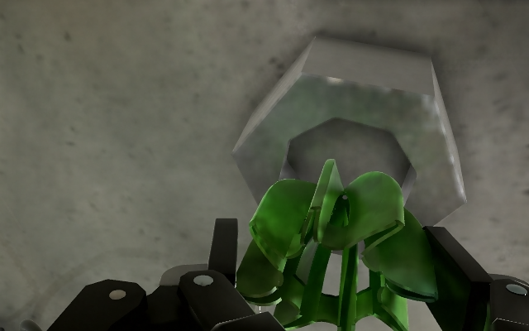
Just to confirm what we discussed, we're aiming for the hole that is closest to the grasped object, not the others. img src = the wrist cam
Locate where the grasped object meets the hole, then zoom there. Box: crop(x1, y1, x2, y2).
crop(190, 0, 510, 320)
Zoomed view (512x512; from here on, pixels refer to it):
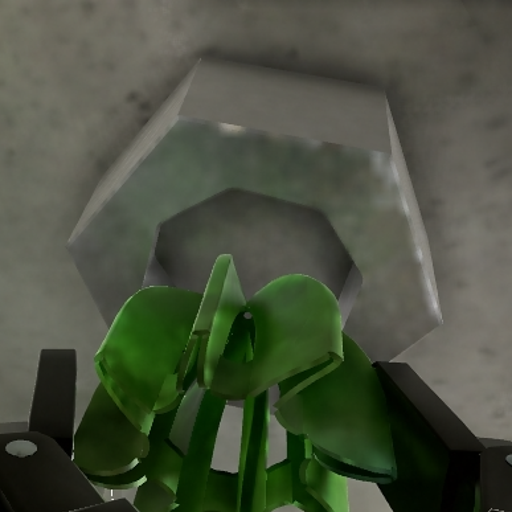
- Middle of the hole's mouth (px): (248, 285)
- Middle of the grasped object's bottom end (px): (247, 315)
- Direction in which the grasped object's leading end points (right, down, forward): [0.23, -0.50, 0.84]
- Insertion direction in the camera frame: [0.22, -0.54, 0.82]
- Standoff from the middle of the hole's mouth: 8.6 mm
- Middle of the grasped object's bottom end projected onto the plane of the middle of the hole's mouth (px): (251, 294)
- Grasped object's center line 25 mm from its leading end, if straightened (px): (236, 386)

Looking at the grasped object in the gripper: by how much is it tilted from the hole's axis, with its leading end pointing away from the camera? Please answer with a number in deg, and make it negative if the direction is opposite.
2

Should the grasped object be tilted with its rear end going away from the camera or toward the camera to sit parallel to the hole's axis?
Away

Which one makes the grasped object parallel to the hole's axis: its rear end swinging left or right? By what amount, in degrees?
0 degrees

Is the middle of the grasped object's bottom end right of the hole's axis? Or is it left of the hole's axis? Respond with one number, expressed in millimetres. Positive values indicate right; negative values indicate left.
1.0

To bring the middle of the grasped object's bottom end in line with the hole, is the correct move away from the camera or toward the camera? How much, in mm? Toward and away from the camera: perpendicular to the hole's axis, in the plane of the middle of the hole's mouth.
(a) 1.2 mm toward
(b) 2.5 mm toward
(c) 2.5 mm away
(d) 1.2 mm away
b

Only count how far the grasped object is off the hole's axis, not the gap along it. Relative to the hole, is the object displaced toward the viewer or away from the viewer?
Away from the viewer
